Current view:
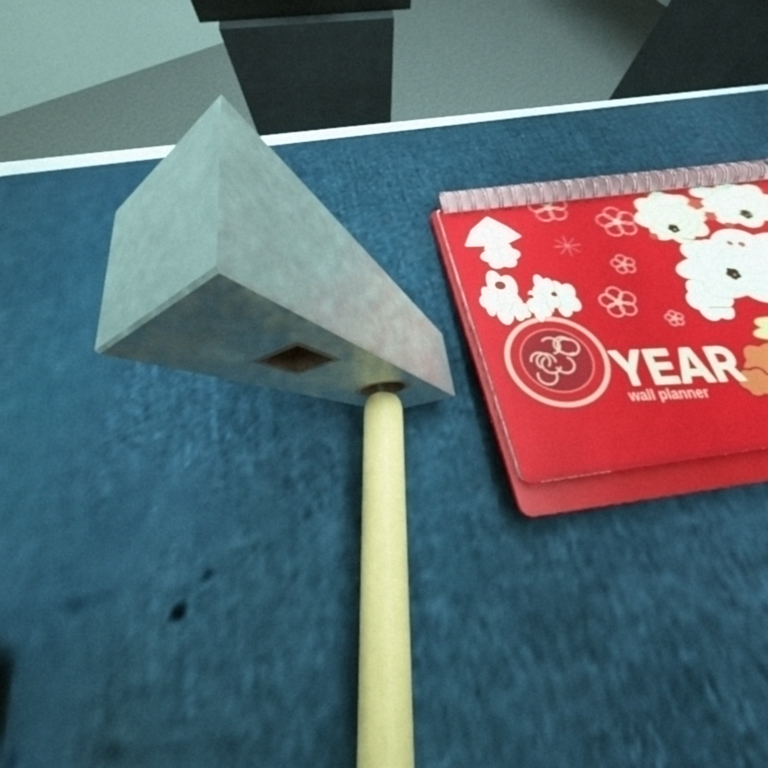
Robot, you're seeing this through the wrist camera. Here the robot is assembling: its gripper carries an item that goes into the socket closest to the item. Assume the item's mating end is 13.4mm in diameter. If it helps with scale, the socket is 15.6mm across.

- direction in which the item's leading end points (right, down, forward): [-0.01, -0.96, 0.27]
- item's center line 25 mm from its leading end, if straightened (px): (393, 465)
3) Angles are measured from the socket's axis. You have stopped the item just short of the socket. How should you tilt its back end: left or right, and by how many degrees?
Right, 7°
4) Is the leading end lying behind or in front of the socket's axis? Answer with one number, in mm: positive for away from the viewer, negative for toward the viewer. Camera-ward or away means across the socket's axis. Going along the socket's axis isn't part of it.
5.2
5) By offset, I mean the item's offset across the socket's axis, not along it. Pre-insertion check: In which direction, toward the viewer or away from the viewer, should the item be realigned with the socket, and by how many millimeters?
Toward the viewer, 5.2 mm
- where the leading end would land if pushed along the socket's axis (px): (383, 392)
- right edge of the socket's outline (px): (406, 385)
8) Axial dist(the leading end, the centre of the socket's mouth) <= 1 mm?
yes
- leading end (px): (383, 393)
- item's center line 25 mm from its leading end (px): (383, 466)
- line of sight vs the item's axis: 76 degrees
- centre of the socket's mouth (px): (383, 389)
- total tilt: 7 degrees
